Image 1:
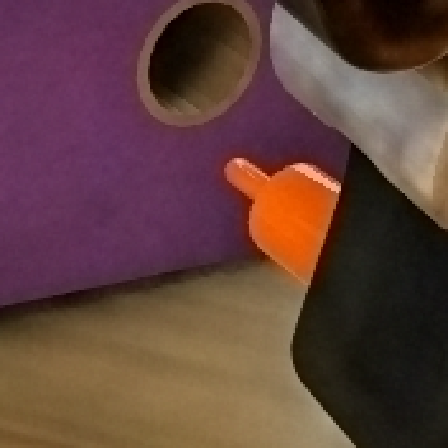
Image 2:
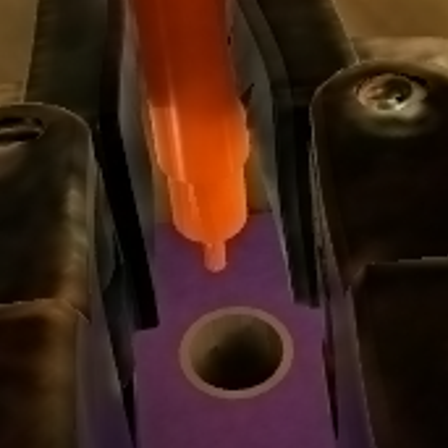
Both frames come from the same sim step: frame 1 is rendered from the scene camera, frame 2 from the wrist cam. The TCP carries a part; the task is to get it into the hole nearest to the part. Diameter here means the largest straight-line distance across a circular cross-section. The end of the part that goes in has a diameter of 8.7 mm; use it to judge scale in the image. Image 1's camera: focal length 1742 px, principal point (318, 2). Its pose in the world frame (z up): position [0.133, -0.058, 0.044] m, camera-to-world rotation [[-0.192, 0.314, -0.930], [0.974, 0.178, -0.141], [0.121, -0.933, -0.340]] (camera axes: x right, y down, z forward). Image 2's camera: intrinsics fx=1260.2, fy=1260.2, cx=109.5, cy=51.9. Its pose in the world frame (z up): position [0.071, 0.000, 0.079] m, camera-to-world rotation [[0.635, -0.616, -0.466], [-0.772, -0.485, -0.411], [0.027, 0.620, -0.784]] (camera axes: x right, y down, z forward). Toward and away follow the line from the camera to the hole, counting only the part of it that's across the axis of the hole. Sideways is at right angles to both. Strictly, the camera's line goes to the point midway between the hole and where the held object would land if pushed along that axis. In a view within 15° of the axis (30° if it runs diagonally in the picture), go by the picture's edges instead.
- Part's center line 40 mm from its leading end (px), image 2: (179, 10)
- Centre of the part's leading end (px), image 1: (230, 166)
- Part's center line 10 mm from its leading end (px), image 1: (295, 211)
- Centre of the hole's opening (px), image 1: (200, 58)
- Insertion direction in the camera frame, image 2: [0.15, 0.77, 0.62]
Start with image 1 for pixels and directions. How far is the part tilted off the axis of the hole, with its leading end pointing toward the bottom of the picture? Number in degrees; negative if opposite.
1
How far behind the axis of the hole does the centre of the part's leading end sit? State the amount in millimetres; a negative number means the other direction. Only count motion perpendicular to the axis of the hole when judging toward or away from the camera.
6.0
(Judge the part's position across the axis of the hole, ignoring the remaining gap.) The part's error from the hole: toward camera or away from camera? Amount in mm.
Away from camera, 6.0 mm.
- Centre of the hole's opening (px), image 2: (235, 351)
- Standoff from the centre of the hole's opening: 5.1 mm
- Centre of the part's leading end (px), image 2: (216, 268)
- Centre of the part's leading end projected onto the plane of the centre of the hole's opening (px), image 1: (200, 143)
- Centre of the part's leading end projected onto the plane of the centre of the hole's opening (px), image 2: (220, 295)
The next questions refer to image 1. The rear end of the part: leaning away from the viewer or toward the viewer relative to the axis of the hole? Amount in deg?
Toward, 1°
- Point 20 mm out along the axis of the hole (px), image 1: (333, 147)
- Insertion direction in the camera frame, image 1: [-0.60, -0.34, 0.72]
